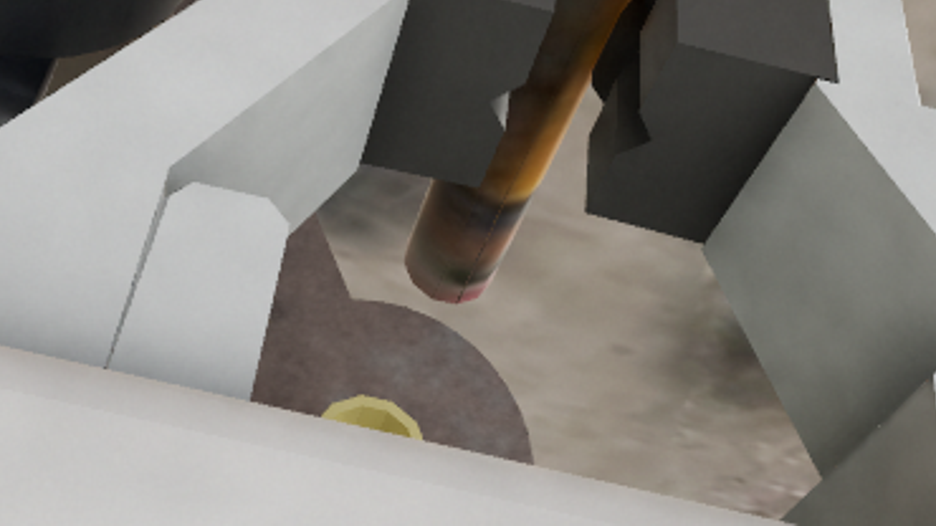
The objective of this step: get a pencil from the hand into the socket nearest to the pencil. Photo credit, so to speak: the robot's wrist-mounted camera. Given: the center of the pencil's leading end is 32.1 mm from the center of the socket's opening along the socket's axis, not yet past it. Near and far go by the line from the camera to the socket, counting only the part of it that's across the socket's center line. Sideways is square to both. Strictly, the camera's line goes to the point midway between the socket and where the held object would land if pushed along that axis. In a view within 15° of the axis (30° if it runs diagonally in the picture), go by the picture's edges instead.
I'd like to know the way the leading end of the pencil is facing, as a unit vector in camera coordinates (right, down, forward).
[-0.21, 0.65, 0.73]
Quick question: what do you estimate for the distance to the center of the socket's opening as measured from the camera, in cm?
15.1 cm
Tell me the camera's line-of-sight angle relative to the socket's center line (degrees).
24.1
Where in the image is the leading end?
(444, 273)
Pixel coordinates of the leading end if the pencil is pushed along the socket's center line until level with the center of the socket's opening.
(383, 419)
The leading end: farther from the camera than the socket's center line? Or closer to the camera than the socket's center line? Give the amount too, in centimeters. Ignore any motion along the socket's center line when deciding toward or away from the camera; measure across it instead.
0.44 cm farther
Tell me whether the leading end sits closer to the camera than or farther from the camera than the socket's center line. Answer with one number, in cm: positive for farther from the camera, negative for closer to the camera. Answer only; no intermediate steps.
0.44
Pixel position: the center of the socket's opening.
(367, 454)
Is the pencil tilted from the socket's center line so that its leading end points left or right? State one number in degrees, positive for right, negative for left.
-0.6
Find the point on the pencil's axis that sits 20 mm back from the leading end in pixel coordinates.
(497, 151)
